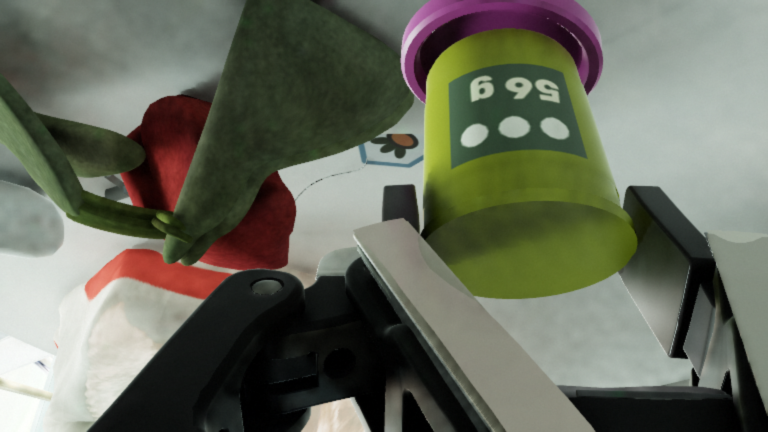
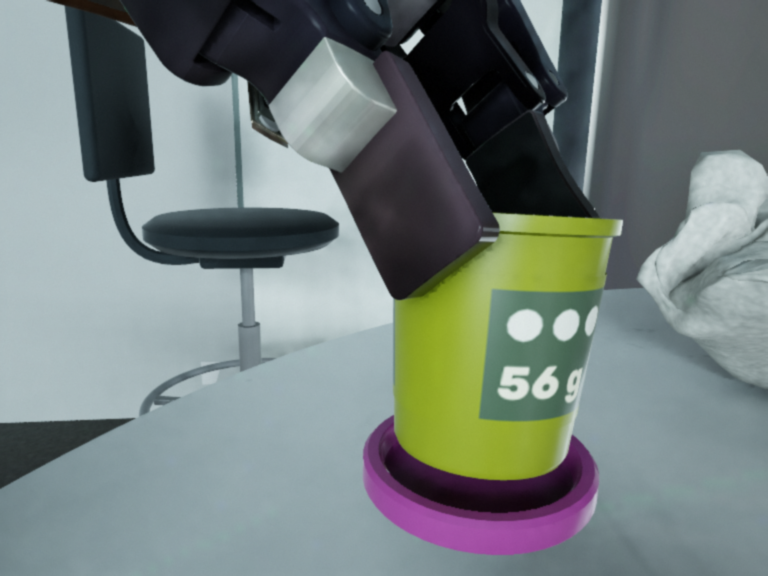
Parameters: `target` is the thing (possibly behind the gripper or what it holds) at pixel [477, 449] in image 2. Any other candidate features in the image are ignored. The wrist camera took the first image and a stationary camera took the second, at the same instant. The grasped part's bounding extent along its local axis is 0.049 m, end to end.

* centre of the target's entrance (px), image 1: (499, 72)
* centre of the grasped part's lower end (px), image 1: (500, 79)
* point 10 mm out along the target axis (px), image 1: (498, 104)
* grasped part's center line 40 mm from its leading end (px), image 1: (513, 218)
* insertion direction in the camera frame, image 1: [0.11, -0.88, 0.47]
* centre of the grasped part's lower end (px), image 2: (478, 439)
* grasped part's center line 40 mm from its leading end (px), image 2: (493, 258)
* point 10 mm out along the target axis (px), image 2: (479, 407)
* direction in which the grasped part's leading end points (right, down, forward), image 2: [-0.05, 0.99, 0.15]
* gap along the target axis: 2.2 mm
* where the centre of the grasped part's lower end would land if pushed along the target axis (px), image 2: (477, 449)
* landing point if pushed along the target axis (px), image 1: (500, 72)

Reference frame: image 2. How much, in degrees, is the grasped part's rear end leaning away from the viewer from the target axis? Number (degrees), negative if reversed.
6.1

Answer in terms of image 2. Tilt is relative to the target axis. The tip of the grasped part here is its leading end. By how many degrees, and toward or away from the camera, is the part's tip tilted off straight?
6.1 degrees, toward the camera.

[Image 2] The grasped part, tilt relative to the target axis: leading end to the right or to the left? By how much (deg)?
left, 1.4 deg

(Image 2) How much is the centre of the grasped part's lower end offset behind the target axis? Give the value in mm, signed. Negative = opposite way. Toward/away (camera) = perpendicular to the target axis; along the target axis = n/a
0.2

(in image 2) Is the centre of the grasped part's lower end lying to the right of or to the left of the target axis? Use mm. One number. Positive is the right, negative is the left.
0.1

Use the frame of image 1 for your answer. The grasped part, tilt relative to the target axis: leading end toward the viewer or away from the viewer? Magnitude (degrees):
away, 1.0 deg

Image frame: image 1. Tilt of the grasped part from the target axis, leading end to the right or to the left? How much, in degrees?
left, 6.2 deg

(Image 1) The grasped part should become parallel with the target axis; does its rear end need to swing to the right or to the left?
left

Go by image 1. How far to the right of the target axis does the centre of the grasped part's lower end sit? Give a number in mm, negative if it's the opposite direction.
0.2
